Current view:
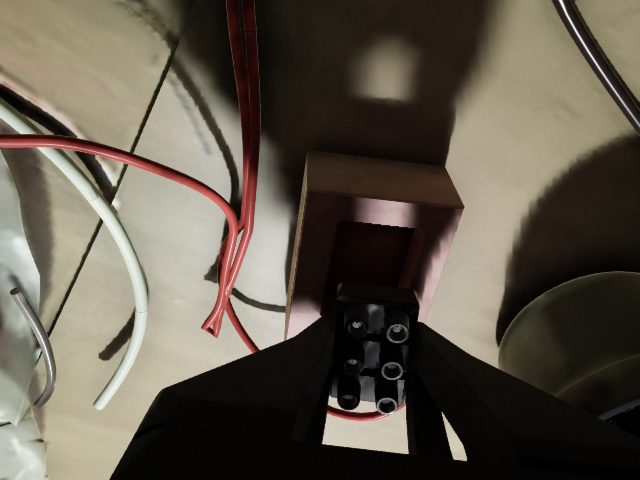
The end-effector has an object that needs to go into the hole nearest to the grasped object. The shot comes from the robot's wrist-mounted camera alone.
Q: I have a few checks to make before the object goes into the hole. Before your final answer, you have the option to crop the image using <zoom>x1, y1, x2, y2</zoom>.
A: <zoom>270, 130, 560, 420</zoom>
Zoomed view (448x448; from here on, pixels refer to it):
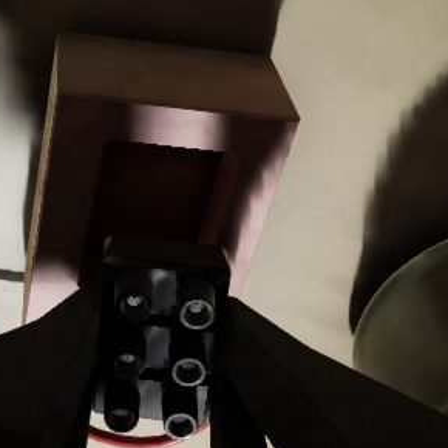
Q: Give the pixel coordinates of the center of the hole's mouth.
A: (154, 226)
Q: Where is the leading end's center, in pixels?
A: (156, 315)
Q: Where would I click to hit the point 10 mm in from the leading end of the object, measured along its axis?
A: (157, 346)
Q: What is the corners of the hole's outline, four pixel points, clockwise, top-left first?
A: (104, 138), (242, 154), (197, 301), (75, 290)
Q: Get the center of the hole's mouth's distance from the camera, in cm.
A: 14.0 cm
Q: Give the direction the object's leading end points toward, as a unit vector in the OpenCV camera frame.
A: [0.08, -0.35, 0.93]
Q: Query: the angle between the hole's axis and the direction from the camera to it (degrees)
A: 39
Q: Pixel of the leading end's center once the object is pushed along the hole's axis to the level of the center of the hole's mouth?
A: (153, 293)
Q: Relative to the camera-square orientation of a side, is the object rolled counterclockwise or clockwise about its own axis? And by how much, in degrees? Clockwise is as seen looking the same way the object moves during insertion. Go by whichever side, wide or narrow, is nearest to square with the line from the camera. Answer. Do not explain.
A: 7 degrees clockwise
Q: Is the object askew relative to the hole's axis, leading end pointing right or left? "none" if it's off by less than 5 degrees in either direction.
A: none
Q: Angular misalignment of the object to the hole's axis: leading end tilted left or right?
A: right
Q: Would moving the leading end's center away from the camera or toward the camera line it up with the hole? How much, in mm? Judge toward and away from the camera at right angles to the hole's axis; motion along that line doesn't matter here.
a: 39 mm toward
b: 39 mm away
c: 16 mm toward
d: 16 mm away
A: c
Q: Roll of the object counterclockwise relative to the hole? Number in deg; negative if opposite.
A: 4
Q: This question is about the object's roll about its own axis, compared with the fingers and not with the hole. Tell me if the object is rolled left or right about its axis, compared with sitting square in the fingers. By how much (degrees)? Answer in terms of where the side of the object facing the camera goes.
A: 0 degrees
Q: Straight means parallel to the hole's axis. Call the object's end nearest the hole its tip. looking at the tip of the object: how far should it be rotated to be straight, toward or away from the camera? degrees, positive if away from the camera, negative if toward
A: -14°
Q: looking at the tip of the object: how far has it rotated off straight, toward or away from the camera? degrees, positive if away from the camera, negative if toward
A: +14°
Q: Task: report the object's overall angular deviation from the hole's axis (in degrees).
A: 15
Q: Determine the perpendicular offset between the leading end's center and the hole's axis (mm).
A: 16
